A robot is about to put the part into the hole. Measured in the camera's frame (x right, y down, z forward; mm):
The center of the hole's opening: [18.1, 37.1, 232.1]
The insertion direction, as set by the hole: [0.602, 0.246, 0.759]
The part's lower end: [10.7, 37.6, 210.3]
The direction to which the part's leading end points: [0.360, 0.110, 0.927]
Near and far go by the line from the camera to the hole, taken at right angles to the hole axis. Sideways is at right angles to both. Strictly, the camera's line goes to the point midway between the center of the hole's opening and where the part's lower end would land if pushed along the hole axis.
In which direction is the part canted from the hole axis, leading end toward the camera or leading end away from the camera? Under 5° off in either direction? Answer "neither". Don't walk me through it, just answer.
Away

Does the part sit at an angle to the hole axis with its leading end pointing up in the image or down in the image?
Up

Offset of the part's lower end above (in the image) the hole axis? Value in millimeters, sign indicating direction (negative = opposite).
-5.2

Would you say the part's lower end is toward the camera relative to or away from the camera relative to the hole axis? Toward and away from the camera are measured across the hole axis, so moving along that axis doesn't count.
Toward
